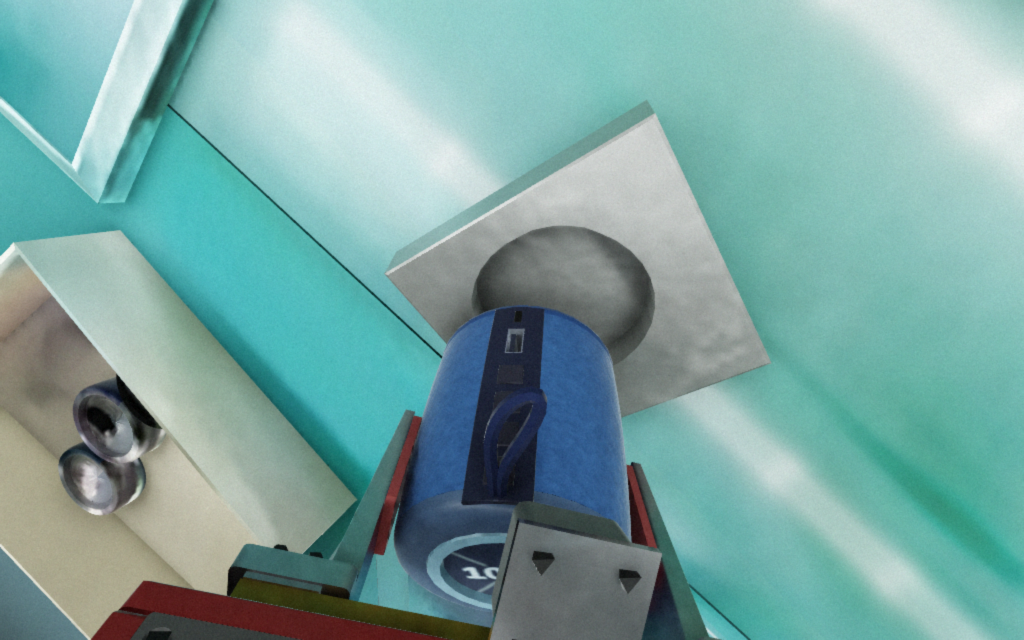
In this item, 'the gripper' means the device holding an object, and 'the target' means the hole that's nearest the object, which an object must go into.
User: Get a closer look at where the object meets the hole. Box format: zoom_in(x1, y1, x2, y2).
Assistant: zoom_in(300, 140, 750, 590)
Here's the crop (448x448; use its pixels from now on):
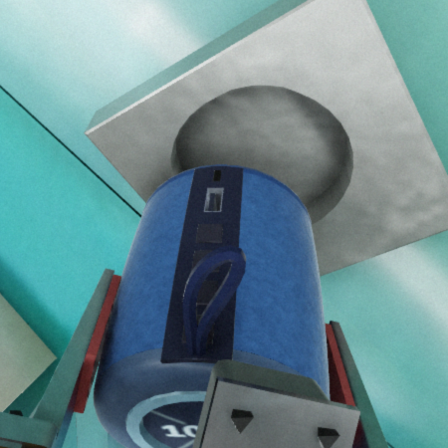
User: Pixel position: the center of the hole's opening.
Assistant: (260, 169)
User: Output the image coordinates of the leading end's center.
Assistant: (226, 229)
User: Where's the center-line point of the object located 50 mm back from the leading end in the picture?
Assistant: (217, 326)
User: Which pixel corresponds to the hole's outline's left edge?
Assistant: (169, 165)
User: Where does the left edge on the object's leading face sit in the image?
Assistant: (143, 225)
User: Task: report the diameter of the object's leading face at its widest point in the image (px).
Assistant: 168 px
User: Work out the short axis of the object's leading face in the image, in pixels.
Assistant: 120 px
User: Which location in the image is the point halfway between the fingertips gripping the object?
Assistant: (215, 322)
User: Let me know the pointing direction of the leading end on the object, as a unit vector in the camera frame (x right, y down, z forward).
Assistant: [0.08, -0.63, 0.77]
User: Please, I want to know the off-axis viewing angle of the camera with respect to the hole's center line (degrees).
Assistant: 35°
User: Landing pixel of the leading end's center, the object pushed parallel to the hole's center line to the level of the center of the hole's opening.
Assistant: (226, 217)
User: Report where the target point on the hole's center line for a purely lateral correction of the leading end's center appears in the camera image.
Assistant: (260, 180)
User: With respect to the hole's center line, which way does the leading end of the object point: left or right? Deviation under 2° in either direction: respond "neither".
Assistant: neither
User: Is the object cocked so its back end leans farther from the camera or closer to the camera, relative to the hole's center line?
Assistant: farther
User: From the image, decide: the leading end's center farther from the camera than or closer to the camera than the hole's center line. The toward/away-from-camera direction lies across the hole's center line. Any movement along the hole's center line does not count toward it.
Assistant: farther
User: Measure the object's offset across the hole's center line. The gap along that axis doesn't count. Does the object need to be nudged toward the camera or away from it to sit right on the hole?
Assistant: Toward it
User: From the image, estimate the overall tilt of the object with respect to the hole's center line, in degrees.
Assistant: 3°
